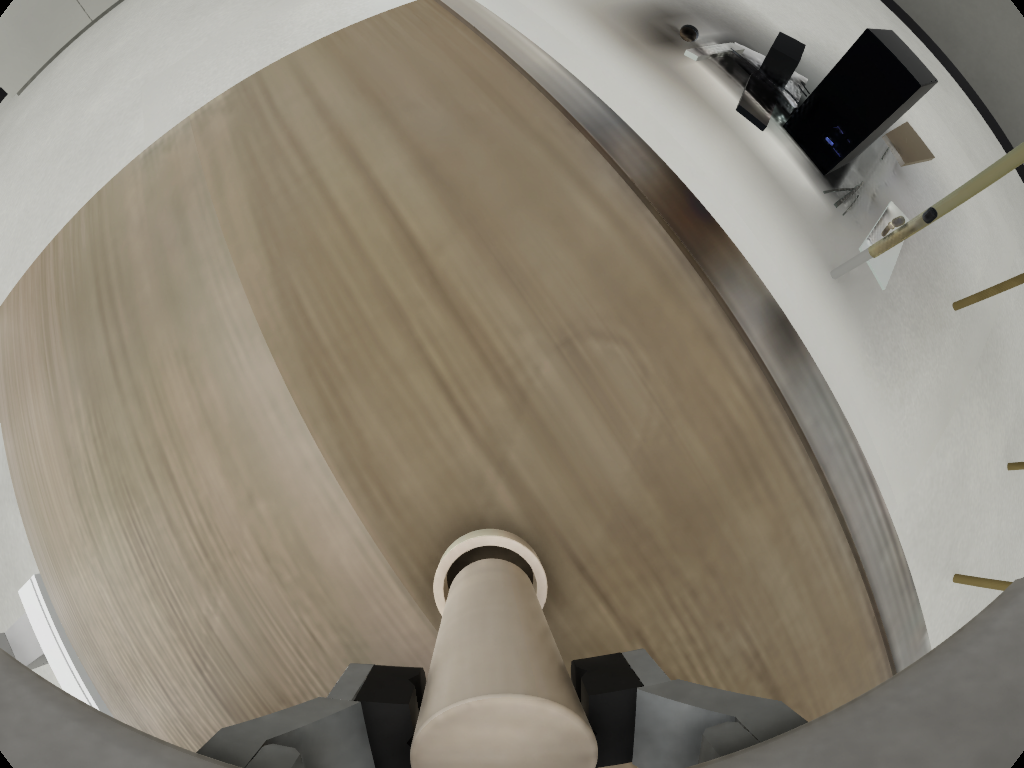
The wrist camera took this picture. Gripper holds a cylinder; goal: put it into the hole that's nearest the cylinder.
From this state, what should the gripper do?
Shift the cylinder 1.7 mm to the near side. Then guide it straight in.
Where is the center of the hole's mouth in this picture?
[490, 590]
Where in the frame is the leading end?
[491, 598]
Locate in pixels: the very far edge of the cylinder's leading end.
[492, 636]
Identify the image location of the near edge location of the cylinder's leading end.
[490, 557]
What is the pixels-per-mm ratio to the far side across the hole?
2.6
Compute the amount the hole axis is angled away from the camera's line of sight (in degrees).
18
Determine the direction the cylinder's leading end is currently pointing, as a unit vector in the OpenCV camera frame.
[-0.06, 0.15, 0.99]
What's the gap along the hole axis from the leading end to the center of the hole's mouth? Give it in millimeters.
4.1 mm
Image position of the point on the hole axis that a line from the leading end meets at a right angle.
[490, 593]
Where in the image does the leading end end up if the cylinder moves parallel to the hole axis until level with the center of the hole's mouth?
[491, 594]
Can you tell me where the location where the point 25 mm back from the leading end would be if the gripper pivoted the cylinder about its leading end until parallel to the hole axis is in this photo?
[492, 624]
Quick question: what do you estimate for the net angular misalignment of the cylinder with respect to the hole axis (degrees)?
1
